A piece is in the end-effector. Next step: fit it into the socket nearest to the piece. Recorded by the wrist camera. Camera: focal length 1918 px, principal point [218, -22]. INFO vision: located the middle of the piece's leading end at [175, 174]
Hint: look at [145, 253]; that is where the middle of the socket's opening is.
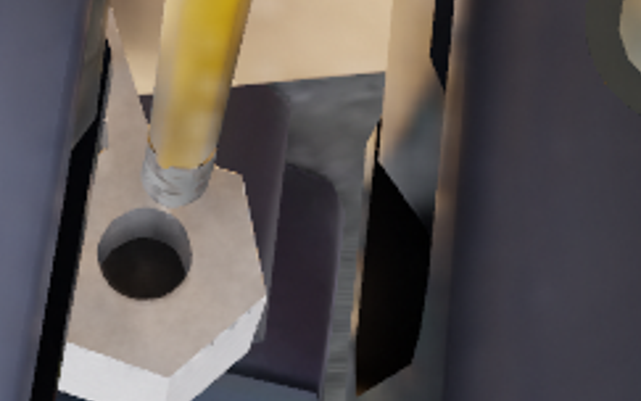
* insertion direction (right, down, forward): [-0.06, 0.38, 0.92]

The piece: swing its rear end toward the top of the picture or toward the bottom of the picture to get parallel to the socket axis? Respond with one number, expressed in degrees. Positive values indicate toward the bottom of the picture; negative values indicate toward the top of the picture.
0.2

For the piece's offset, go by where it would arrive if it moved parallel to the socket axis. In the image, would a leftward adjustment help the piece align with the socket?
Yes

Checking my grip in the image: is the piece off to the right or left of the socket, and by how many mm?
Right, 2.7 mm

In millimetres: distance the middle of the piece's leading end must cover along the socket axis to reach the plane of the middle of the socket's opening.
Unclear when looking along the axis: probably 12 to 38 mm. A side view would settle it.
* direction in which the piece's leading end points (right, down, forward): [-0.07, 0.38, 0.92]
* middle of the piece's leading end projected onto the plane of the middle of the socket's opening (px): [166, 244]

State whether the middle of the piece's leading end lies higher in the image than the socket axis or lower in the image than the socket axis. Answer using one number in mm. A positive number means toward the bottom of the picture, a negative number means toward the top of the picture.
-1.3

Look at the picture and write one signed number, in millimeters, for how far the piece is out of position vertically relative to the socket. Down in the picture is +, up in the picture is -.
-1.3 mm
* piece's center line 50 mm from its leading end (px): [204, 16]
